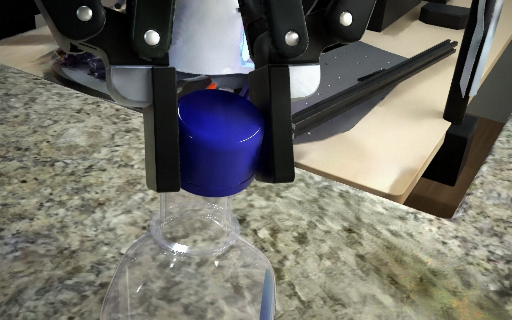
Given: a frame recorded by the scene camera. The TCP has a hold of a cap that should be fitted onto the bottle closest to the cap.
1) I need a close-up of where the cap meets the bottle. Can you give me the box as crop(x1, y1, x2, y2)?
crop(140, 90, 300, 250)
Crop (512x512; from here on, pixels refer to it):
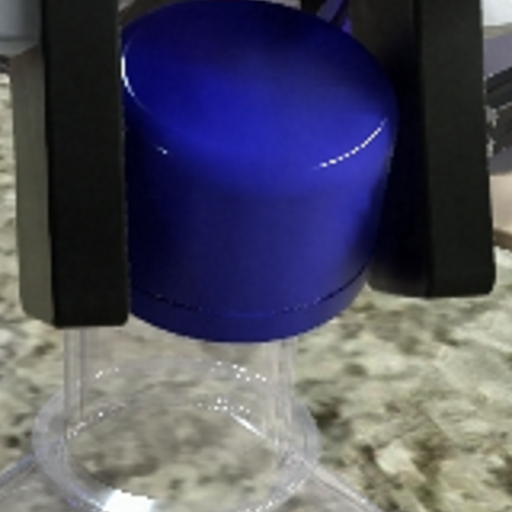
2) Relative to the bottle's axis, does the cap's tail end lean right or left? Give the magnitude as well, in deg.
4° right
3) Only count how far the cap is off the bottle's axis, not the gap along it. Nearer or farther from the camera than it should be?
nearer
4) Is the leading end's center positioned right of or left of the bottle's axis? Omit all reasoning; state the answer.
Right
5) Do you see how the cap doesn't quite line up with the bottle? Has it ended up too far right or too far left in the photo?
It's ended up too far right.
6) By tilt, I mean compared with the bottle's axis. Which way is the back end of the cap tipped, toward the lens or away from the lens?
Toward the lens
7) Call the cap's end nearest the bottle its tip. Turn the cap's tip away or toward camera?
toward
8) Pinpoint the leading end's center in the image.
(223,240)
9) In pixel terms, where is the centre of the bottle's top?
(183,278)
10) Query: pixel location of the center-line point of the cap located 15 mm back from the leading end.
(240,129)
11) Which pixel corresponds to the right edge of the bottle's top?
(302,283)
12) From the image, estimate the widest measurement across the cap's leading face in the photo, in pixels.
298
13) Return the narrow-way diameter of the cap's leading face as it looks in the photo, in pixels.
196
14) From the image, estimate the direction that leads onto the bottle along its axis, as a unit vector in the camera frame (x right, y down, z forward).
[-0.09, 0.87, 0.49]
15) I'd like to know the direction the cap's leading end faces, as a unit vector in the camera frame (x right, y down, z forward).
[-0.16, 0.75, 0.64]
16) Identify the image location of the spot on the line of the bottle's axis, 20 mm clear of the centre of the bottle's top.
(190,110)
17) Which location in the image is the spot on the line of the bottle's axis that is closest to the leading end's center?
(185,228)
